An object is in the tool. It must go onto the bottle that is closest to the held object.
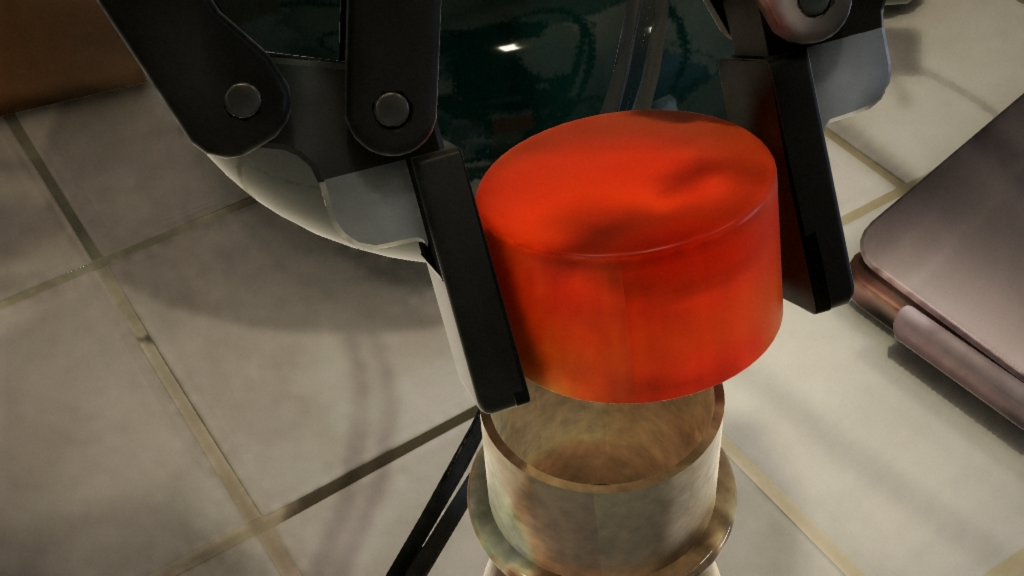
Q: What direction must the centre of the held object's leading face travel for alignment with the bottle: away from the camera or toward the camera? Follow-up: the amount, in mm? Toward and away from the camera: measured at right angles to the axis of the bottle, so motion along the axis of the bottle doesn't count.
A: Toward, 6.6 mm
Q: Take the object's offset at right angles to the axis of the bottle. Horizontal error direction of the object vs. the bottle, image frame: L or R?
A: R
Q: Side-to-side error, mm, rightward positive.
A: 5.8 mm
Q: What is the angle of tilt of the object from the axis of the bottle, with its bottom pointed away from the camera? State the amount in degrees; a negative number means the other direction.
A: -11
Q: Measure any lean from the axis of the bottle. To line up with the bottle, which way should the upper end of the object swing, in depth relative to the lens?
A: Toward the lens
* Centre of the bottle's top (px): [600, 393]
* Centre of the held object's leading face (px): [639, 316]
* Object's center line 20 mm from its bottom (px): [626, 202]
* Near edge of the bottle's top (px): [598, 494]
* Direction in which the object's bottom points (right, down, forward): [0.15, 0.83, 0.54]
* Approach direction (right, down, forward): [0.05, 0.71, 0.70]
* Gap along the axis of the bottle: 10.4 mm
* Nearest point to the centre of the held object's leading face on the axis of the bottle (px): [600, 347]
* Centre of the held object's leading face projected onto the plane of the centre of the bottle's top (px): [638, 362]
